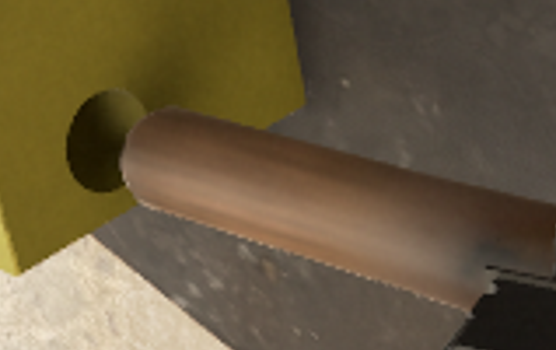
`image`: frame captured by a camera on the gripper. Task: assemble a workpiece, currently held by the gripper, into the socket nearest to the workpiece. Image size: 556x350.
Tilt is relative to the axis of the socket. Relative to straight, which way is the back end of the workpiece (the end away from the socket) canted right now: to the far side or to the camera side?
Far side
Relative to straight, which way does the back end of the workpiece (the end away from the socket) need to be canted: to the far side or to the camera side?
Camera side
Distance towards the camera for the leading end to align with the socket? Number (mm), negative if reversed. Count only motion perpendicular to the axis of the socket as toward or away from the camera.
+5
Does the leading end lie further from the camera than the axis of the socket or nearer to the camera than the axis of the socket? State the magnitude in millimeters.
further, 5 mm
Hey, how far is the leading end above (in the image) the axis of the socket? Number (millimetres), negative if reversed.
0
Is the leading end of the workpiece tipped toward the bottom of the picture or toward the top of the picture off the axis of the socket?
up
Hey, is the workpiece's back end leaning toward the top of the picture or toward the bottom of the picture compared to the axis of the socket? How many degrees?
down, 2°
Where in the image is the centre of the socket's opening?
[109, 141]
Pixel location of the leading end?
[148, 152]
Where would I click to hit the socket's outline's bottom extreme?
[95, 192]
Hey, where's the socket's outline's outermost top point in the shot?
[122, 89]
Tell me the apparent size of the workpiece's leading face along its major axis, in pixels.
86 px
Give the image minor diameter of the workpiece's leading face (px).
59 px
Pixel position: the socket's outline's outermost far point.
[147, 150]
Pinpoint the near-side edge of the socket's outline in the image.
[68, 131]
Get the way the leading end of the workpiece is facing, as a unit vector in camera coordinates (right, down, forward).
[-0.79, -0.16, 0.60]
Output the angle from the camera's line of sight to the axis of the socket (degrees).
40°
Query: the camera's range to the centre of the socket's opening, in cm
25.5 cm
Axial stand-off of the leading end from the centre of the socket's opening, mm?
7 mm
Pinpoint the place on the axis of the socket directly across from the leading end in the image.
[130, 146]
